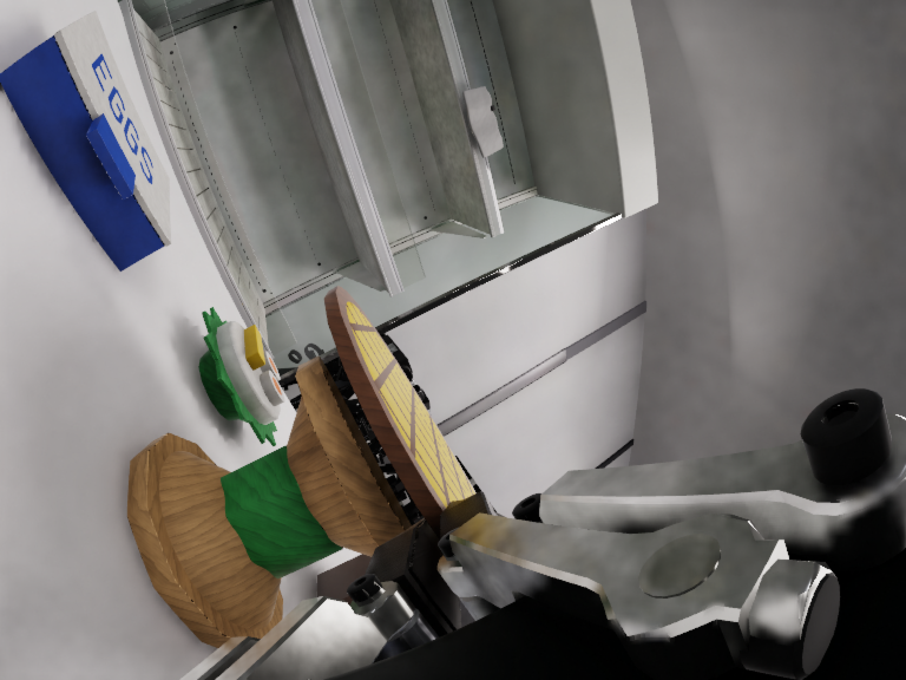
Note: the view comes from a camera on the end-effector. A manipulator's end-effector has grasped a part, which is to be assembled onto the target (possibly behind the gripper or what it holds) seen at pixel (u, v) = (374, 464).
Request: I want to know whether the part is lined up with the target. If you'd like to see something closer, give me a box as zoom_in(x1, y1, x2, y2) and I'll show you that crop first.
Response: zoom_in(200, 150, 710, 660)
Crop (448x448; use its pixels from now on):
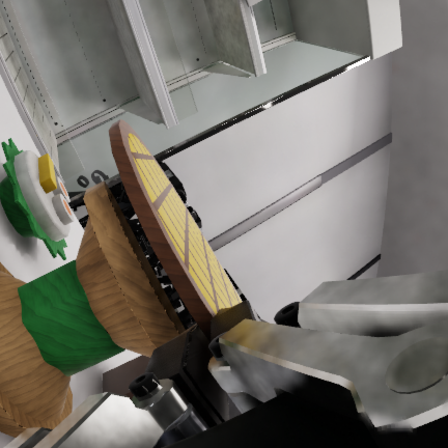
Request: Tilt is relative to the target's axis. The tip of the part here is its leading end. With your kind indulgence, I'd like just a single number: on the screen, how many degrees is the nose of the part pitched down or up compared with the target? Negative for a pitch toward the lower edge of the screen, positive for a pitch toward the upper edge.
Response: -2°
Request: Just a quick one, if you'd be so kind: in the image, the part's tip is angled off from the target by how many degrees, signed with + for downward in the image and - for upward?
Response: +2°
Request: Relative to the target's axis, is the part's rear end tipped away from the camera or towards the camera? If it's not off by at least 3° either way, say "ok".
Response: towards
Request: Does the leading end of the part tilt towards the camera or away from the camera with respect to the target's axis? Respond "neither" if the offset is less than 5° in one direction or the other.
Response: away
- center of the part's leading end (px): x=198, y=266
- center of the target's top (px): x=153, y=276
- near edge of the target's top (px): x=147, y=277
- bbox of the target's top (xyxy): [104, 181, 205, 370]
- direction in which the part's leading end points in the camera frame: [-0.86, 0.50, -0.07]
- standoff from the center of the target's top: 22.1 mm
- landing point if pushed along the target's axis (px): x=159, y=287
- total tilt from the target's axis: 11°
